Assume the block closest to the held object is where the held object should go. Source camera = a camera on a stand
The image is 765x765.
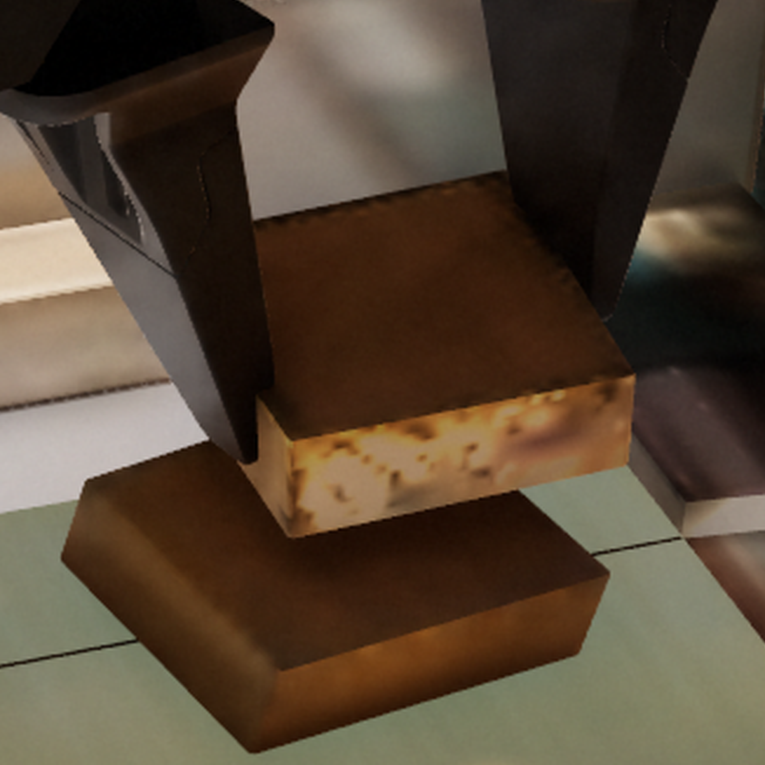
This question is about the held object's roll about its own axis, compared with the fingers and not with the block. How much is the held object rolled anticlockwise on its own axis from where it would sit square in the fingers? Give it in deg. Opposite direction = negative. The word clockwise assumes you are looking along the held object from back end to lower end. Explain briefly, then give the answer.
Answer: Across its lower end, its midline runs from [210, 438] to [573, 368]
Square in the fingers, that would run from [230, 464] to [551, 342]
So it's rolled about 15° clockwise
So: -15
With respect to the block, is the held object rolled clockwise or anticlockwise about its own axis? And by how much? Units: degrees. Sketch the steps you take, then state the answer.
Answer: Across its lower end, its midline runs from [210, 438] to [573, 368]
Matched to the block, that would run from [232, 466] to [549, 341]
So it's rolled about 15° clockwise
So: 15° clockwise
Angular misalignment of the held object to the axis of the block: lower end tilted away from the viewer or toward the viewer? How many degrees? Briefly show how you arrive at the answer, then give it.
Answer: If it were straight, the held object would be seen about 55° from end-on
It's seen about 54° from end-on
Its back end leans 55 - 54 = 1° toward the viewer, so its lower end points away from the viewer
So: 1° away
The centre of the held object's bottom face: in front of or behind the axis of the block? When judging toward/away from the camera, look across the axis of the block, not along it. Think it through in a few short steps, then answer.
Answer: Lower end at [393, 402], block at [346, 522]
Gap along the axis ≈ 7.5 mm
Pushed straight on, it lands at [389, 452]
Its miss has a component of 74.3 px away from the viewer
Scale that way ≈ 4.84 px/mm
Offset = 74.3 / 4.84 = 15.4 mm
So: behind
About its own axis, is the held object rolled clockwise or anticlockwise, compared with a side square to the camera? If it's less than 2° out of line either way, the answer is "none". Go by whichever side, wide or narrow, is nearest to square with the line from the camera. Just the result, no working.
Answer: anticlockwise
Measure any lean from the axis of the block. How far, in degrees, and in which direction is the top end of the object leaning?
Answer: 4° to the left
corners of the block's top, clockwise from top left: [78, 474], [395, 371], [615, 570], [290, 687]
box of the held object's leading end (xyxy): [150, 265, 634, 548]
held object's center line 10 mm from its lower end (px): [394, 335]
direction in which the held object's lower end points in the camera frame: [-0.01, 0.80, 0.60]
